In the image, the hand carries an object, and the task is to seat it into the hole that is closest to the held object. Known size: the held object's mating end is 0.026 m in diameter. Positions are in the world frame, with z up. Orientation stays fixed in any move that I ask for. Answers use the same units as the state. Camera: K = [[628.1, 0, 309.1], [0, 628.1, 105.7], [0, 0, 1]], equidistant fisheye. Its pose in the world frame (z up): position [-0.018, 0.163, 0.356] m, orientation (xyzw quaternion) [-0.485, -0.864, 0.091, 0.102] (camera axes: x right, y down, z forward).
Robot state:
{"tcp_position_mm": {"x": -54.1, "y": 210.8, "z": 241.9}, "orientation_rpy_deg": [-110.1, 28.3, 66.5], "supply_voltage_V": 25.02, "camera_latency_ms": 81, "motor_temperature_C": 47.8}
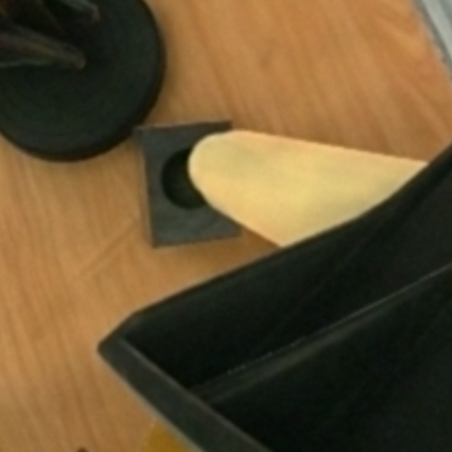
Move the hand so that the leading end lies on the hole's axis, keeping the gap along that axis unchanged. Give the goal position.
{"x": -45.8, "y": 212.6, "z": 241.1}
